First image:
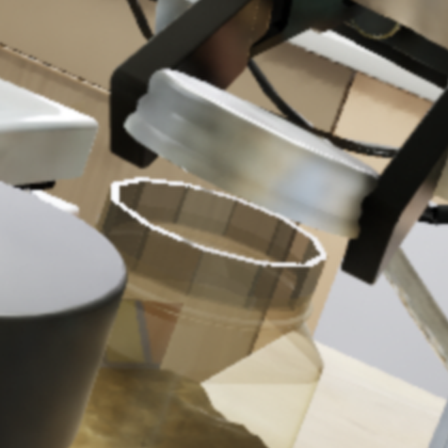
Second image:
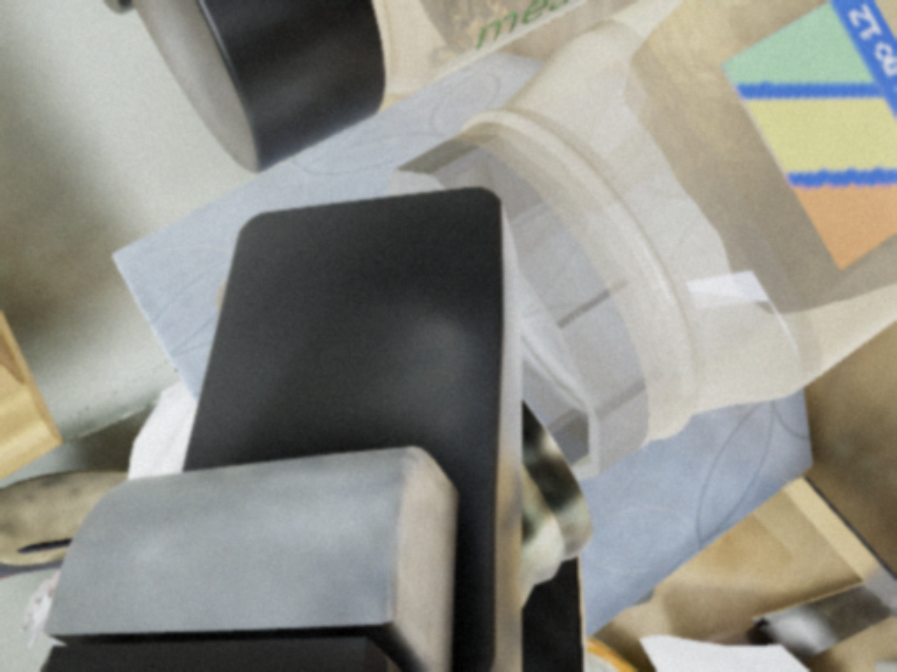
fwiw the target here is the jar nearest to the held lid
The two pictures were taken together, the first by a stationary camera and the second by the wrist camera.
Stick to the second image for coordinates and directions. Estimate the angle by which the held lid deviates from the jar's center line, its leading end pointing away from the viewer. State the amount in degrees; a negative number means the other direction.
1
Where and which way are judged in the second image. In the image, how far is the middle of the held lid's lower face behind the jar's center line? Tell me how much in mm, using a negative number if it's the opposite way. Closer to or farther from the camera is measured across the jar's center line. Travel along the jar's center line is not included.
0
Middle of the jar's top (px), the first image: (221, 220)
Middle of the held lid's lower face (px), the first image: (246, 181)
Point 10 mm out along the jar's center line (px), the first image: (240, 168)
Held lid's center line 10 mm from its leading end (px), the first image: (272, 131)
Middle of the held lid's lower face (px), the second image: (434, 386)
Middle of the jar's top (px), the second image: (483, 330)
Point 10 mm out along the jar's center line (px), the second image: (404, 379)
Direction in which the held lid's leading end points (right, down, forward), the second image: [0.73, -0.63, 0.27]
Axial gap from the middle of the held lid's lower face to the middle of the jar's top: 8 mm
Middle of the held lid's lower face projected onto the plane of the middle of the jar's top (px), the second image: (495, 348)
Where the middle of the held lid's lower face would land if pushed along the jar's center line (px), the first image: (232, 221)
